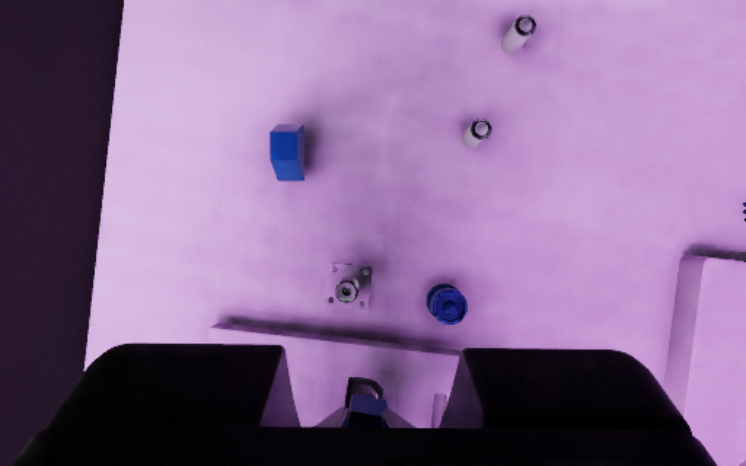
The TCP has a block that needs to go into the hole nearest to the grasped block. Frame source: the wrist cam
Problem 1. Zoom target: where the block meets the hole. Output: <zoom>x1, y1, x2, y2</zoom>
<zoom>280, 316, 430, 466</zoom>
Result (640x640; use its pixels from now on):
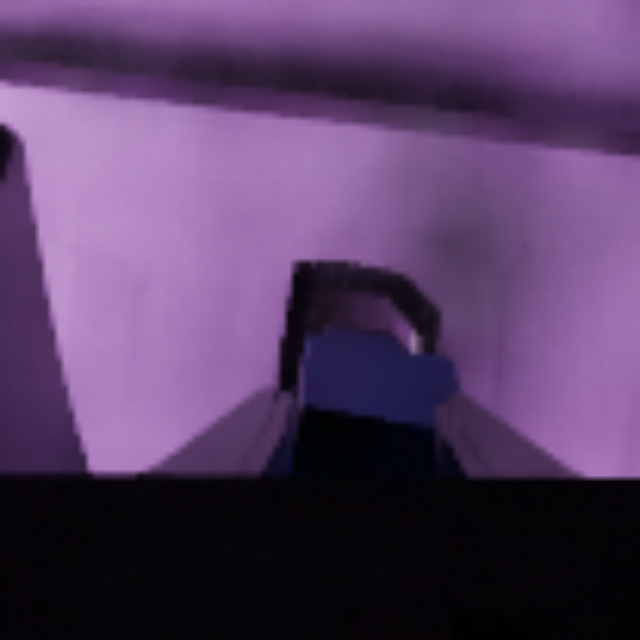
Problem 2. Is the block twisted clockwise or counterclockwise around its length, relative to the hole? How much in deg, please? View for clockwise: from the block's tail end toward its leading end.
clockwise, 3.7°
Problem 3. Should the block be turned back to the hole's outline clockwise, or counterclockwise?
counterclockwise
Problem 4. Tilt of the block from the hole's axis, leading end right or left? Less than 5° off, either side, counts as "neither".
neither
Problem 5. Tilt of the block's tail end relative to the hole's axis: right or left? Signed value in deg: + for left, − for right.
-0.7
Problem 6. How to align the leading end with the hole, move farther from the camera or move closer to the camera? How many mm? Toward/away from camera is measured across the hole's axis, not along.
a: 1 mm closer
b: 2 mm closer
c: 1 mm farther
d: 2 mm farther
d
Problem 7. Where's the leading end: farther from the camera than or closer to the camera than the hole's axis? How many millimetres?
closer, 2 mm
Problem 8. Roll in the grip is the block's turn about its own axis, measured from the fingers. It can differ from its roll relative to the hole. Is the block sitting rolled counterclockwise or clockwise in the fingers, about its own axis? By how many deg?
clockwise, 9.5°
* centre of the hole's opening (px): x=358, y=394
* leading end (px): x=357, y=427
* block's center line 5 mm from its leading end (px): x=357, y=450
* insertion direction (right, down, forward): [-0.01, -0.02, 1.00]
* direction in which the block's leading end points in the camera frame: [-0.02, 0.02, 1.00]
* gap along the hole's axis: 12 mm
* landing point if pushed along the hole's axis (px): x=359, y=372
